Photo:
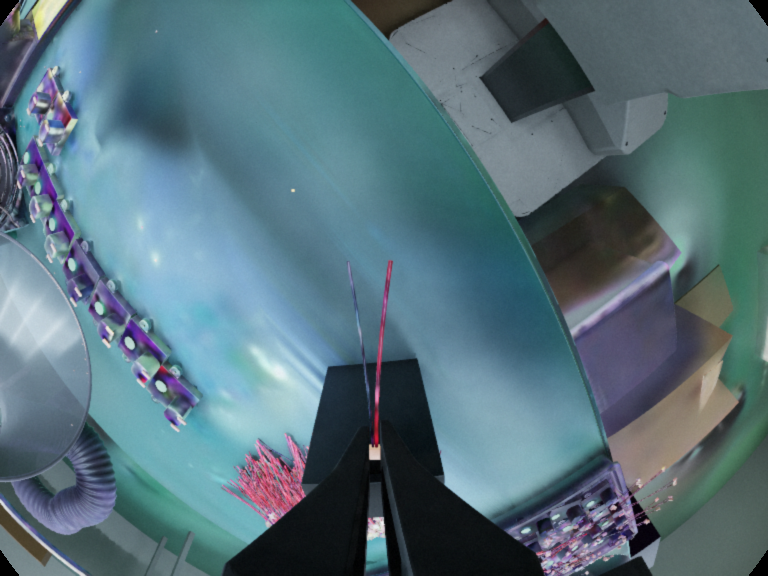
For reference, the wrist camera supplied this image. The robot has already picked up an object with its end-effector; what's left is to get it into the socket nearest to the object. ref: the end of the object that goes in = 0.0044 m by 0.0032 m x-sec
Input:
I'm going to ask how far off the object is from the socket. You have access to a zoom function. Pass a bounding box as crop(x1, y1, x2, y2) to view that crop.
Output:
crop(320, 400, 430, 510)
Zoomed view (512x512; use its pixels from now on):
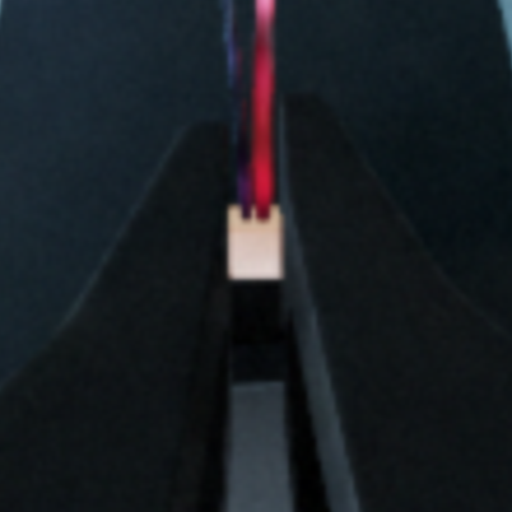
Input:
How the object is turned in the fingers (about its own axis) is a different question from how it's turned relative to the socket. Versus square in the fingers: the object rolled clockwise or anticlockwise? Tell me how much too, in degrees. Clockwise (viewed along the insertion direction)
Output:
Can't tell exactly from this view: probably between 7 degrees clockwise and 22 degrees anticlockwise. I'd look again from closer, or from another side.
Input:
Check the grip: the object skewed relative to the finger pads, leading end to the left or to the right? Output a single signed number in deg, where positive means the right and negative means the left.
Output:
0
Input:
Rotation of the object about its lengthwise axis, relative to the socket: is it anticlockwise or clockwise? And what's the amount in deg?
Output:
Hard to tell from this view: probably between 25 degrees clockwise and 3 degrees anticlockwise. I'd look again from closer, or from another side.
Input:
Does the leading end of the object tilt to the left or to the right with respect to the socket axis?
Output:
left
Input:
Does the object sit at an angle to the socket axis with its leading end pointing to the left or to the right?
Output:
left
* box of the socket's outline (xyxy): [209, 278, 311, 347]
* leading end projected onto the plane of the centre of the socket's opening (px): (267, 327)
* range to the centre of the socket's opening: 13.1 cm
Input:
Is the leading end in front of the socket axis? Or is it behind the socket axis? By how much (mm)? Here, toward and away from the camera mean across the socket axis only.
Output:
in front, 2 mm
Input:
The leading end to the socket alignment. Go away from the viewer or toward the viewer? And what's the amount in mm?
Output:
away, 2 mm
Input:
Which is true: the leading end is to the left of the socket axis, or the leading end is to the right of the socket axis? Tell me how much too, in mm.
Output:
0 mm
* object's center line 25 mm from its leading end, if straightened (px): (215, 33)
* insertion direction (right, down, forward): [0.10, 0.95, 0.31]
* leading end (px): (256, 267)
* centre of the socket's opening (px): (259, 313)
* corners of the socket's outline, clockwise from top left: (210, 285), (308, 278), (311, 340), (209, 347)
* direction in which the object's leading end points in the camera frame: [0.00, 0.96, 0.28]
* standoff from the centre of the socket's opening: 8 mm
